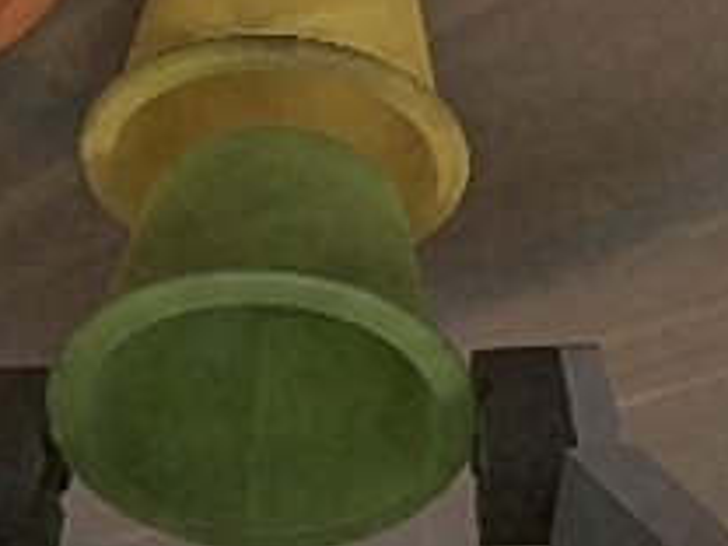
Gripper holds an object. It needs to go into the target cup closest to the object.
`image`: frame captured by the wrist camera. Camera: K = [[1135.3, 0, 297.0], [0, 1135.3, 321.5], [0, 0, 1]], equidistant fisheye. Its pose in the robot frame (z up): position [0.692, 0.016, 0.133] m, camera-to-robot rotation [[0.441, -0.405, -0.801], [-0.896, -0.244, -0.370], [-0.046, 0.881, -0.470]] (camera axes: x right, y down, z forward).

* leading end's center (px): (274, 228)
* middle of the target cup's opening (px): (273, 179)
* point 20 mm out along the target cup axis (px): (264, 301)
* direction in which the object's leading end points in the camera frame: [0.02, -0.70, 0.72]
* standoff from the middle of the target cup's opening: 8.5 mm
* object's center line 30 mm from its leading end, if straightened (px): (261, 428)
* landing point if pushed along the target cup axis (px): (277, 178)

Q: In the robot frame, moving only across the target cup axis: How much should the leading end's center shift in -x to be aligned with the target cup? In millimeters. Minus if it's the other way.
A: 0.6

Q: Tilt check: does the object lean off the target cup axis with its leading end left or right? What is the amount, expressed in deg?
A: 0°

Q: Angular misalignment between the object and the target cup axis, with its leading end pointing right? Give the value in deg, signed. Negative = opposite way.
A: 0

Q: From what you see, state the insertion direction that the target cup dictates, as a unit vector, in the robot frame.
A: [0.00, 0.00, -1.00]

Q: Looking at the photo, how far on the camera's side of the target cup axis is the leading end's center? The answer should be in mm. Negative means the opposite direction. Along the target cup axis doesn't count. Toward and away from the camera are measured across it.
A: 0.4

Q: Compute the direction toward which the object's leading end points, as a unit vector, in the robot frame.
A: [-0.28, -0.12, -0.95]

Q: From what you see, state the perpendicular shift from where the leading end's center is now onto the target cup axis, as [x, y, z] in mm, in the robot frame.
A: [-0.6, 0.5, 0.0]

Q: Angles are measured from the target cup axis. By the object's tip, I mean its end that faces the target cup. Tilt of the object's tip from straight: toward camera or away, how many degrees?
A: Away, 18°

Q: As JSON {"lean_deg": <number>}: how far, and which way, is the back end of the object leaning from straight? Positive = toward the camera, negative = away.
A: {"lean_deg": 18}
